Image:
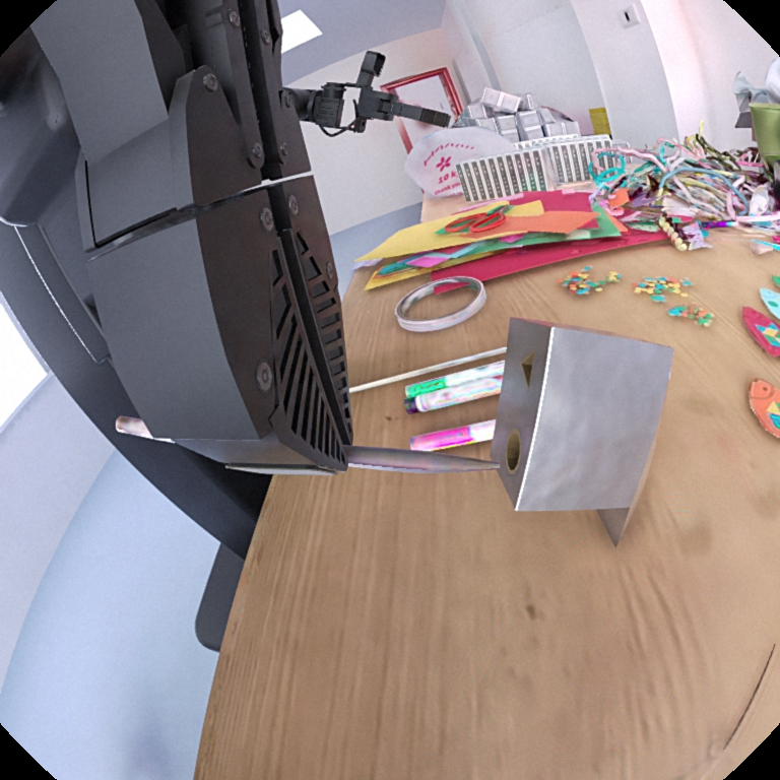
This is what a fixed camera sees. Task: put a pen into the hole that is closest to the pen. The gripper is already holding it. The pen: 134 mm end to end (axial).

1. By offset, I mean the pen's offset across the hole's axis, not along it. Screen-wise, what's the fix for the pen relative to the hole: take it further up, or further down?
Take it further up on the screen.
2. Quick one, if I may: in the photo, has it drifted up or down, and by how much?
Down, 4.7 mm
